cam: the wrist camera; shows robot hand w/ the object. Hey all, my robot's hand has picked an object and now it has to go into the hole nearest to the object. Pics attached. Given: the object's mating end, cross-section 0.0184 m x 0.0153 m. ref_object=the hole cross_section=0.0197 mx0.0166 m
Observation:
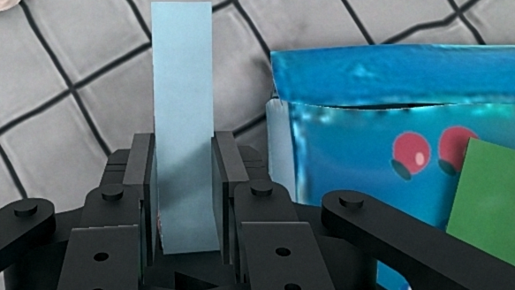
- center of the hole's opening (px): (187, 234)
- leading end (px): (187, 237)
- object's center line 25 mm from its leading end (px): (185, 164)
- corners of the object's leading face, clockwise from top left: (157, 226), (210, 223), (219, 250), (161, 254)
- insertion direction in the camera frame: [0.04, 0.98, 0.18]
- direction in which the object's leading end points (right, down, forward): [0.03, 0.98, 0.20]
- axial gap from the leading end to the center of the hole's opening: 1 mm
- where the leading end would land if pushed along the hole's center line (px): (187, 241)

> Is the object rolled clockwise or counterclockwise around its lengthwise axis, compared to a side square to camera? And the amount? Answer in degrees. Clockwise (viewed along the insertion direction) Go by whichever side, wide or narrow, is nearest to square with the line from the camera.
6° counterclockwise

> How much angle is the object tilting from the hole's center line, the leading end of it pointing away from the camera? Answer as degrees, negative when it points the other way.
1

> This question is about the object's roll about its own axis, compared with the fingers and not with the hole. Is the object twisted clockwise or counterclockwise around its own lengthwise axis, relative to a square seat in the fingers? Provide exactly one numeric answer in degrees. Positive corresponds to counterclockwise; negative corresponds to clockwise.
5

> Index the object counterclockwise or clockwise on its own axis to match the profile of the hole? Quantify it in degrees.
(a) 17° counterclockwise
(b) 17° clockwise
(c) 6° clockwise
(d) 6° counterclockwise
c

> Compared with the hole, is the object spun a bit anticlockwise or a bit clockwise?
anticlockwise

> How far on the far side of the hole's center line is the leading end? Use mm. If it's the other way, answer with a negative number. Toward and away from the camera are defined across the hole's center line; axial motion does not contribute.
-4
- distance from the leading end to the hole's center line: 4 mm
